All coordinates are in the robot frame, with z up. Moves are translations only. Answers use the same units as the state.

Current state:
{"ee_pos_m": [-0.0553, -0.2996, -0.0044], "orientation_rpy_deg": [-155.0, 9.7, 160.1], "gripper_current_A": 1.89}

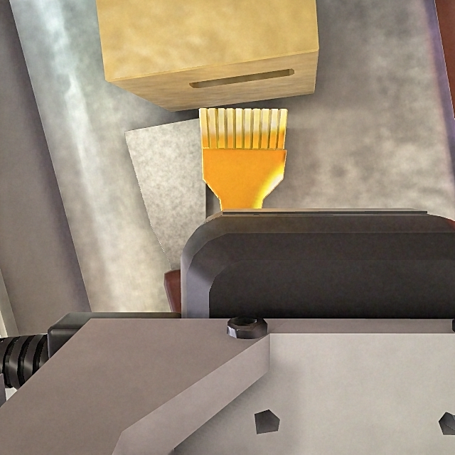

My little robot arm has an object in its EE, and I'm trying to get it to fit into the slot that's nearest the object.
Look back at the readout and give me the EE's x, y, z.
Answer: [-0.0553, -0.2996, -0.0044]
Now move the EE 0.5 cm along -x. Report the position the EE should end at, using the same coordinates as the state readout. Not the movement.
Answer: [-0.0603, -0.2996, -0.0044]
